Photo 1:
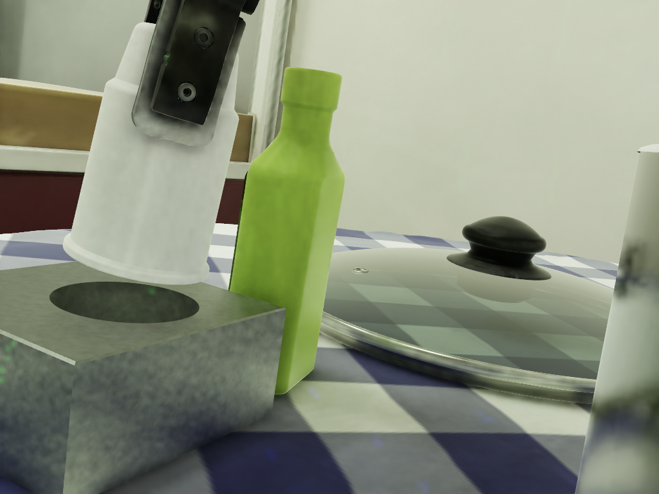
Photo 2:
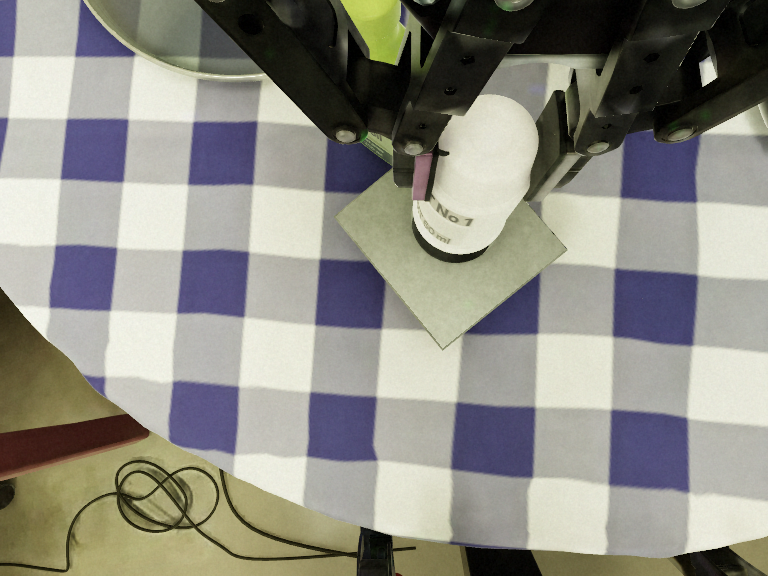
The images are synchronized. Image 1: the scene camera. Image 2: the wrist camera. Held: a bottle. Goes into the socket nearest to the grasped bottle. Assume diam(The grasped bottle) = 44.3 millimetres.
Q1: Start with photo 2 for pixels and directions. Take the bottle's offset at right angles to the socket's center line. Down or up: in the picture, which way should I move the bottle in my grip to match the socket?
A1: down

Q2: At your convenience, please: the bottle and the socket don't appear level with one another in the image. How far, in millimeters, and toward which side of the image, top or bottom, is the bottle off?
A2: Toward the top, 2 mm

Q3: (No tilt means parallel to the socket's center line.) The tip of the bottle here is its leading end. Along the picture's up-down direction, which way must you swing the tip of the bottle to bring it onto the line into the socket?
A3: Upward

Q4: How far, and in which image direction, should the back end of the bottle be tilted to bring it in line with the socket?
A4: 3° to the left

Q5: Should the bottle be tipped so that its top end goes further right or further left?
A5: left
